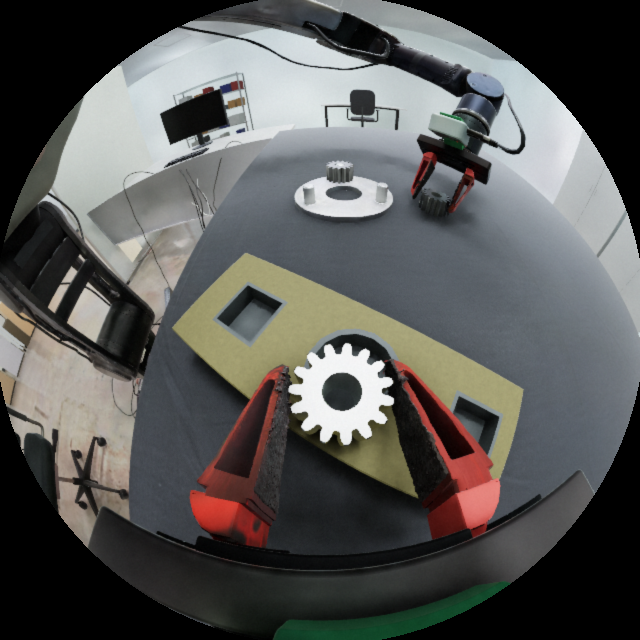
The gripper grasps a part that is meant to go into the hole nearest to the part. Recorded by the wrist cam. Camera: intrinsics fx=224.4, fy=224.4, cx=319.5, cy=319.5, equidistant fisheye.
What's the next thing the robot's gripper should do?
Shift the part 7.9 mm right and 16.5 mm toward the top of the picture. Then slide it straight in.
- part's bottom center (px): (339, 403)
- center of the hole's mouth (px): (353, 372)
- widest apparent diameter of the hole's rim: 85 px
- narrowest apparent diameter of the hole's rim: 80 px
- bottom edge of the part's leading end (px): (339, 446)
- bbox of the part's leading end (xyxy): [296, 364, 381, 445]
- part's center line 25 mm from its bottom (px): (342, 391)
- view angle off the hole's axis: 19.2 deg
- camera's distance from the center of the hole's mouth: 11.8 cm
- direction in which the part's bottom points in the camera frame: [0.03, 0.53, 0.85]
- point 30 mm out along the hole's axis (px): (359, 347)
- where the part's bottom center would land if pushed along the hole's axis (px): (338, 403)
